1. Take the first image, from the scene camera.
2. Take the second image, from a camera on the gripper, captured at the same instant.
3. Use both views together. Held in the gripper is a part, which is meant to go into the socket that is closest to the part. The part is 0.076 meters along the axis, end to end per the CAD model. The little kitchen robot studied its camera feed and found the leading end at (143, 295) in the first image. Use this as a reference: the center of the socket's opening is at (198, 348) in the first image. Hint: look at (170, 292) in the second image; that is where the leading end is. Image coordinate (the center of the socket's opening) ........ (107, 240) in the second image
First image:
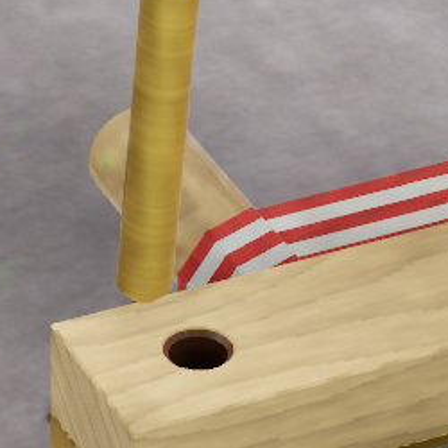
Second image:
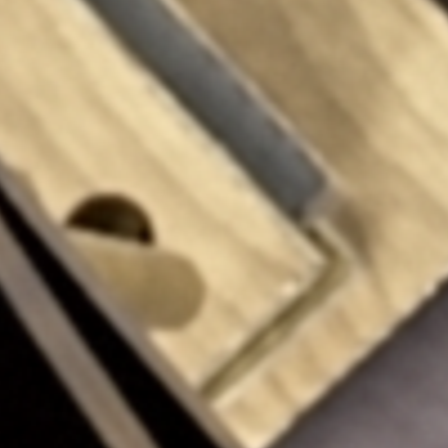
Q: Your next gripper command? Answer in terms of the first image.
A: Tilt the part's rear end 3.6 degrees left and 4.1 degrees towards the camera, pivoting on its leading end. Shift the part 6 mm right and 6 mm away from the camera. Then slide it straight in.
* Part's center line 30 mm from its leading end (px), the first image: (165, 43)
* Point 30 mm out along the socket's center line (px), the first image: (204, 115)
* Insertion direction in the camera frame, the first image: [0.02, 0.83, 0.56]
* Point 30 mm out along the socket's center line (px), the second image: (9, 229)
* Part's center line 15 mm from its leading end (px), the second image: (111, 284)
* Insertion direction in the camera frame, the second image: [0.22, 0.09, 0.97]
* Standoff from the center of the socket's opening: 11 mm
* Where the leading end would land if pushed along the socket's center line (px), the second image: (195, 291)
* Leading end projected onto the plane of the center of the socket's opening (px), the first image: (141, 377)
